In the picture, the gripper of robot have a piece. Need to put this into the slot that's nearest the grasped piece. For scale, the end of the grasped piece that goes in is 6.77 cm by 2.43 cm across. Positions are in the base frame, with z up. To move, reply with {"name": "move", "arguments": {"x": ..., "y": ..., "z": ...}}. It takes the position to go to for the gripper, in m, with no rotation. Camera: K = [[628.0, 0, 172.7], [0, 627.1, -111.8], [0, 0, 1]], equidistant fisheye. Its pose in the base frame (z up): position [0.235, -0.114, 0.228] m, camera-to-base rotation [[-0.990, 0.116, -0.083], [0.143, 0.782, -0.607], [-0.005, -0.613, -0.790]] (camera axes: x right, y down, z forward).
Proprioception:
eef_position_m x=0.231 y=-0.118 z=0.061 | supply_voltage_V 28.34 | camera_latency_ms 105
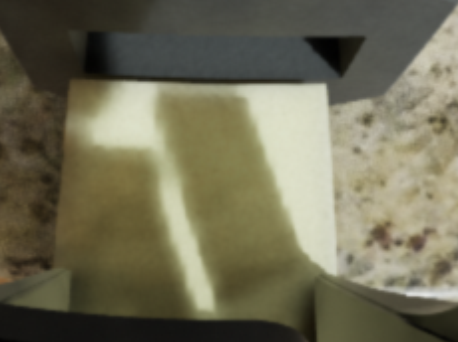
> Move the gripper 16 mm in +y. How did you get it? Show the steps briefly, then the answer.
Now at x=0.231 y=-0.118 z=0.061
Move by x=0.000 y=0.016 z=0.000
x: 0.231 + 0.000 = 0.231
y: -0.118 + 0.016 = -0.102
z: 0.061 + 0.000 = 0.061
Answer: {"name": "move", "arguments": {"x": 0.231, "y": -0.102, "z": 0.061}}
